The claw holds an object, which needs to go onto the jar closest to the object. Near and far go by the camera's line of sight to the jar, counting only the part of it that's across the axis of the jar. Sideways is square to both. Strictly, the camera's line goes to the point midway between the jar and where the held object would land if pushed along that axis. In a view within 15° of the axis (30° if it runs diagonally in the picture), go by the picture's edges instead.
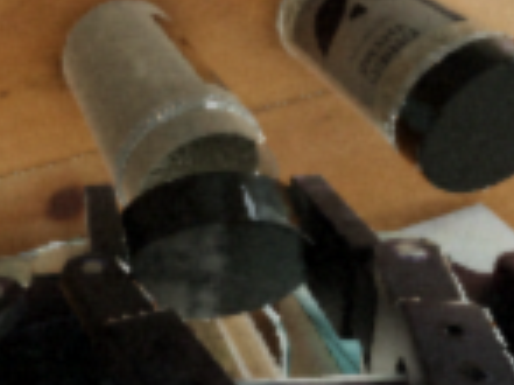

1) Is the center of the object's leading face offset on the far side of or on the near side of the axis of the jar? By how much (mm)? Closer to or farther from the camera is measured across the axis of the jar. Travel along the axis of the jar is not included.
10.6 mm to the near side

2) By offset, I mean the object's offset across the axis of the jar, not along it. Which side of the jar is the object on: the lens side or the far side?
the lens side

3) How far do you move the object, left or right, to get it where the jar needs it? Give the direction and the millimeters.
4.5 mm right

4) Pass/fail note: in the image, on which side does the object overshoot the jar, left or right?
Left

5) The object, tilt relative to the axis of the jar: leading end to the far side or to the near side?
Near side

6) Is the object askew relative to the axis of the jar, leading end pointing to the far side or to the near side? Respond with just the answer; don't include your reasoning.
Near side
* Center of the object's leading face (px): (206, 228)
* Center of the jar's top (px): (207, 194)
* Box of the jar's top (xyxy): [134, 129, 278, 251]
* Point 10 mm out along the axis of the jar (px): (222, 217)
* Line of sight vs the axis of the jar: 44 deg
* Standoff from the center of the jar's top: 20.7 mm
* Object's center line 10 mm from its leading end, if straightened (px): (223, 256)
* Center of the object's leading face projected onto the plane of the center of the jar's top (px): (176, 177)
